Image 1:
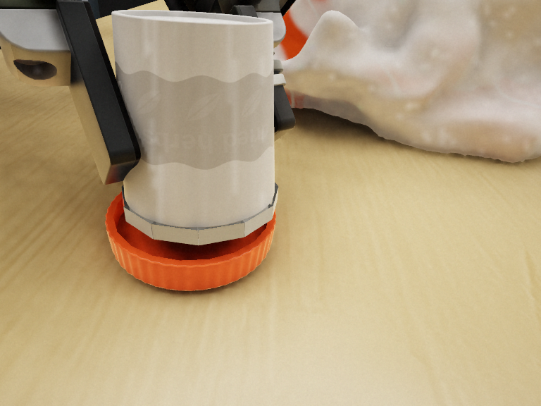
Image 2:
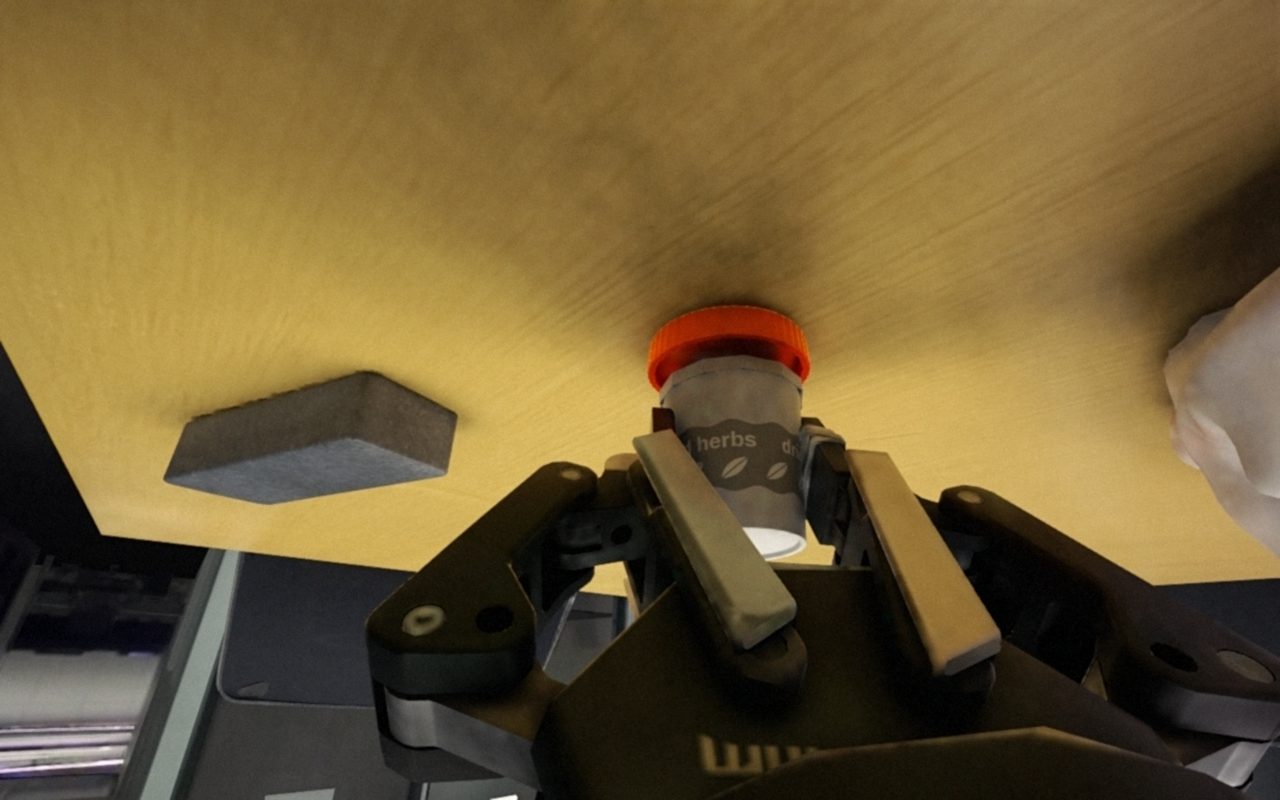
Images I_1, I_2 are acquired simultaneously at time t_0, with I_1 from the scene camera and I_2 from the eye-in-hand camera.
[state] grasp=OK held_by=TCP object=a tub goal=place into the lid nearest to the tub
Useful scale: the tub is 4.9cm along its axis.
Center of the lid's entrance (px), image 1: (194, 208)
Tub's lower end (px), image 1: (202, 199)
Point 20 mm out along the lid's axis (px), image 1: (193, 150)
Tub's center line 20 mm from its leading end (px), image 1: (200, 136)
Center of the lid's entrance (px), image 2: (727, 376)
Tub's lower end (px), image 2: (730, 394)
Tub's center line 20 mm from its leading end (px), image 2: (733, 450)
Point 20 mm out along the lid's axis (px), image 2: (729, 433)
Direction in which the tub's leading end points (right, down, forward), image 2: [0.02, -0.87, 0.49]
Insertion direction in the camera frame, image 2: [0.03, -0.90, 0.43]
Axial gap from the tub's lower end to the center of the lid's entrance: 4.9 mm
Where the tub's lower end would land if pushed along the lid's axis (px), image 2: (729, 380)
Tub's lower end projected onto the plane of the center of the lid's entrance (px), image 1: (202, 212)

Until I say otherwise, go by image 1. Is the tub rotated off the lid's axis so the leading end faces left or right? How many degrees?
1° right

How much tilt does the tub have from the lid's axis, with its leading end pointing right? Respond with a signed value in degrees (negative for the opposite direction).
+1

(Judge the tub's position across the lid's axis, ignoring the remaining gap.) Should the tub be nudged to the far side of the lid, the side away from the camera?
Yes

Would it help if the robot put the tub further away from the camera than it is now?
Yes

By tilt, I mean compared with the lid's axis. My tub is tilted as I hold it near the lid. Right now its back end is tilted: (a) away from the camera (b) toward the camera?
a

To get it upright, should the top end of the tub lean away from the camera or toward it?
toward
